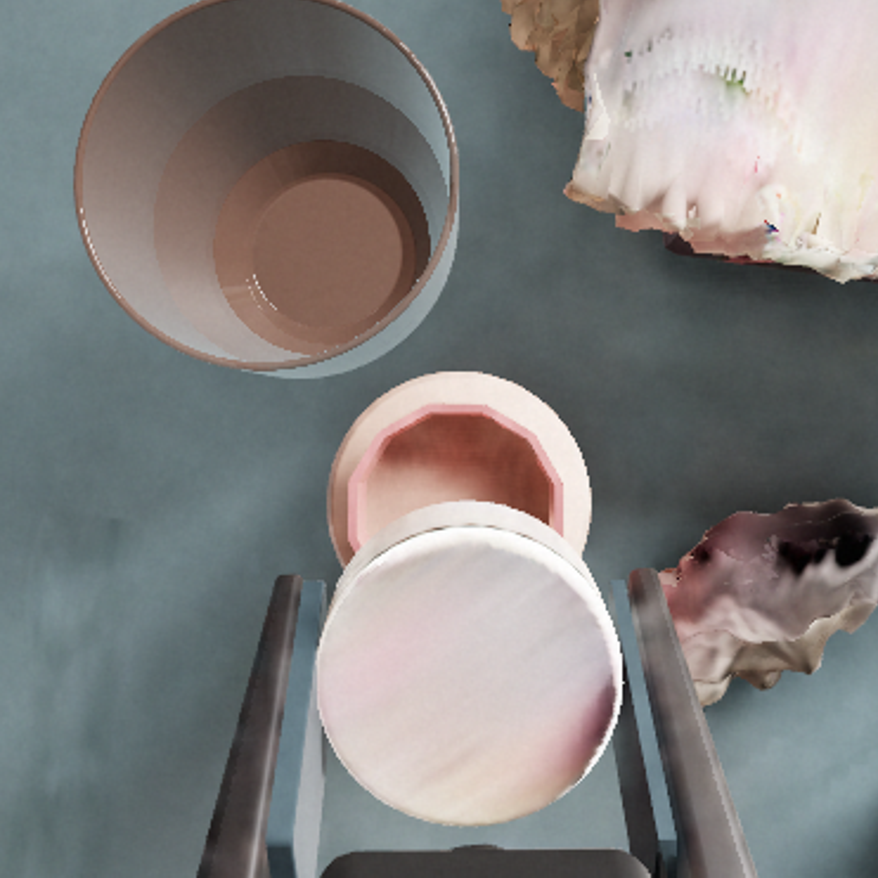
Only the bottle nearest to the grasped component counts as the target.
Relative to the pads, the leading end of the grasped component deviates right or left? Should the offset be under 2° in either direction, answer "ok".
ok

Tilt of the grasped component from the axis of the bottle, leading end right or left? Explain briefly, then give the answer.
Leading end at [466, 633]
10 mm back along its center line: [467, 659]
If it were straight, that would be at [465, 645]
The difference has a component of 2.3 px right
At about 7.16 px/mm, that's 2.3 / 7.16 = 0.3 mm
Its rear end leans asin(0.3 / 10) = 2° that way, so its leading end points left
Final answer: Left

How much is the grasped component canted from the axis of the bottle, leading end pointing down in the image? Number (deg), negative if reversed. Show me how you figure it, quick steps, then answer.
Leading end at [466, 633]
10 mm back along its center line: [467, 659]
If it were straight, that would be at [465, 645]
The difference has a component of 14.1 px down in the image
At about 7.26 px/mm, that's 14.1 / 7.26 = 1.9 mm
Its rear end leans asin(1.9 / 10) = 11° that way, so its leading end points up in the image
Final answer: -11

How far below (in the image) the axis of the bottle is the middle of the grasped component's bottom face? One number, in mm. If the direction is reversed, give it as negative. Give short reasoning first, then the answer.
Leading end at [466, 633], bottle at [456, 511]
Gap along the axis ≈ 11.2 mm
Pushed straight on, it lands at [467, 622]
Its miss has a component of 111.0 px down in the image
Scale that way ≈ 6.37 px/mm
Offset = 111.0 / 6.37 = 17.4 mm
Final answer: +17.4
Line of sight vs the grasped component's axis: 20°
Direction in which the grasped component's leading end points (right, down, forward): [0.00, -0.13, 0.99]
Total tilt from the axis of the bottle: 11°
